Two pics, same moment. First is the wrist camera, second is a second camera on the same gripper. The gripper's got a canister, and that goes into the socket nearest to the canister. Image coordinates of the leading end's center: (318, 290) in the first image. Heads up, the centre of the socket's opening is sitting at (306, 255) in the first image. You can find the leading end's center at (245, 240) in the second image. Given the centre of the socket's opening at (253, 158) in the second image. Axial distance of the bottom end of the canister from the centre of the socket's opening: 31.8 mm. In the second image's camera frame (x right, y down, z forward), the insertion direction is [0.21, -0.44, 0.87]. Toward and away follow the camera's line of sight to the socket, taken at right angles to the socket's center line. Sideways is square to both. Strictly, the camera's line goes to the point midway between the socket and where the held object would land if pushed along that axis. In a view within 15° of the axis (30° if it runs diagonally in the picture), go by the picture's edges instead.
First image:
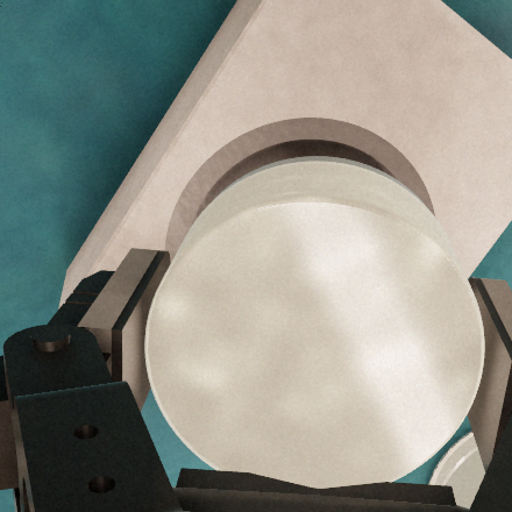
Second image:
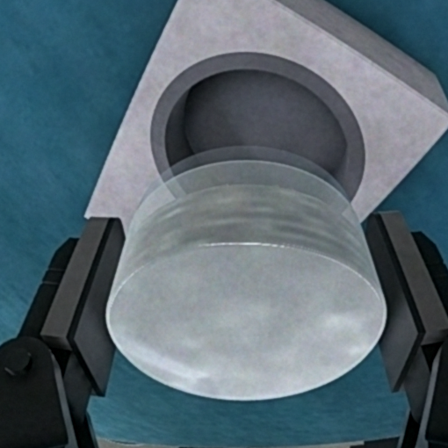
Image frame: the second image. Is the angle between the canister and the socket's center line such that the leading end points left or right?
Left
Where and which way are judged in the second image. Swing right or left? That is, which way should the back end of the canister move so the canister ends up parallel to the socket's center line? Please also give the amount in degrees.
Left, 13°
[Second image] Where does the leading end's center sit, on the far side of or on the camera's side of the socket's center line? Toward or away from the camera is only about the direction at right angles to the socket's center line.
Far side
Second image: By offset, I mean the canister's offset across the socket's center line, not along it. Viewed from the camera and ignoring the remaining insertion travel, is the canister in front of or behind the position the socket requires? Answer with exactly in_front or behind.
behind
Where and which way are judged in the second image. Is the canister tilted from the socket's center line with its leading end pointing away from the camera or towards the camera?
Away
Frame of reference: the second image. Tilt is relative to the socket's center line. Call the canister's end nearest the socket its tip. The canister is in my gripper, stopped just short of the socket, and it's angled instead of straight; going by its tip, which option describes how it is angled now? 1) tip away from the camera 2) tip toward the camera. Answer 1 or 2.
1
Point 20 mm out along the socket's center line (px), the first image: (324, 287)
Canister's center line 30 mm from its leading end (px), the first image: (316, 359)
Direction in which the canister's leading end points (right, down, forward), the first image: [-0.03, -0.36, 0.93]
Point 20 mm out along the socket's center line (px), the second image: (238, 196)
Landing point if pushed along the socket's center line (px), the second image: (267, 171)
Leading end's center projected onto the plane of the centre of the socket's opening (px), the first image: (290, 237)
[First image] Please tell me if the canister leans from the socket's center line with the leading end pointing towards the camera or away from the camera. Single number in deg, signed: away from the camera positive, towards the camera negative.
7
